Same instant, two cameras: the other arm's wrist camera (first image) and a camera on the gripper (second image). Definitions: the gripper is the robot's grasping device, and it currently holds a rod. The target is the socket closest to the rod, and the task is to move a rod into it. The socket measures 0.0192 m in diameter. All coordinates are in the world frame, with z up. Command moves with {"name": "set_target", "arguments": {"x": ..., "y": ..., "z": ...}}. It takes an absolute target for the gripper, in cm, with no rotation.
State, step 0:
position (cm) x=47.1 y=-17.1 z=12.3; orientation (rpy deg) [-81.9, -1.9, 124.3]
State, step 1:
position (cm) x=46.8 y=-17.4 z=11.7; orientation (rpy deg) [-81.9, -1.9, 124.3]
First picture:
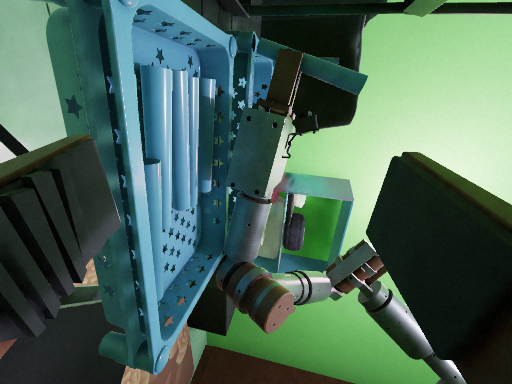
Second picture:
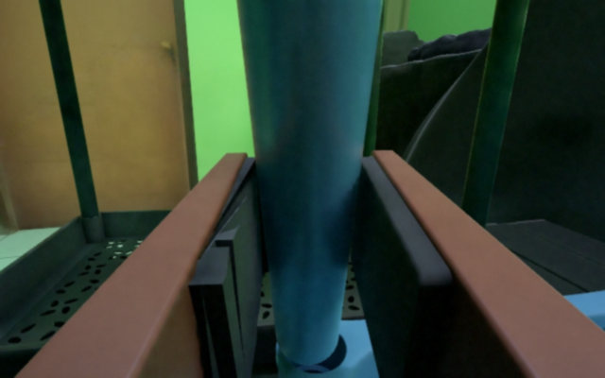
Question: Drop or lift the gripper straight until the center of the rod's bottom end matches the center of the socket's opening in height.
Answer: {"name": "set_target", "arguments": {"x": 46.8, "y": -17.4, "z": 11.0}}
